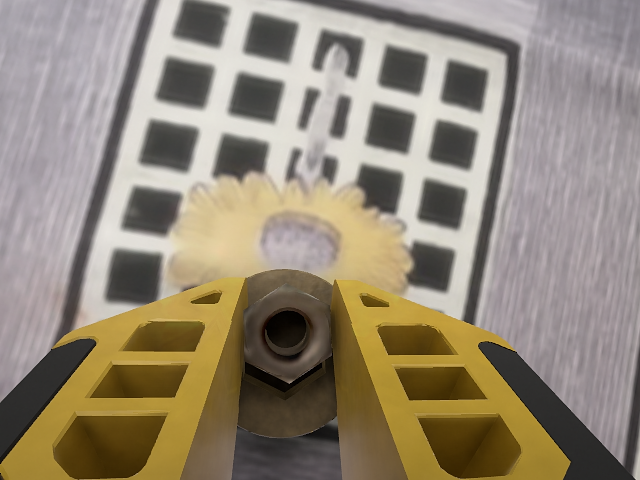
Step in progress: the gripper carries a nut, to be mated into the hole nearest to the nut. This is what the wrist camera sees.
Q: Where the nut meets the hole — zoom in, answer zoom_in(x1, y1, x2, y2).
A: zoom_in(160, 210, 430, 480)
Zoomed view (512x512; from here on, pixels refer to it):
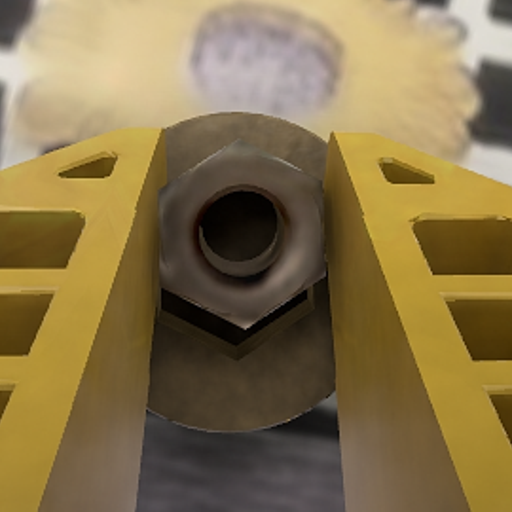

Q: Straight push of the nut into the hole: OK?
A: No. Move the nut 0.6 mm left and 5.8 mm down in the image. Then push it straight in.
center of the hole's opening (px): (234, 270)
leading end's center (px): (239, 223)
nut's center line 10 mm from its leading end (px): (241, 231)
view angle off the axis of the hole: 9 deg
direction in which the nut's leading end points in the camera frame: [-0.10, 0.10, 0.99]

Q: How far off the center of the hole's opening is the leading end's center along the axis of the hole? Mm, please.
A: Unclear from nearly end-on: probably 0 to 8 mm. A side view would help.
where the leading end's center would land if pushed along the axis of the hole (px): (239, 222)
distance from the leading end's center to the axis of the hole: 5.9 mm
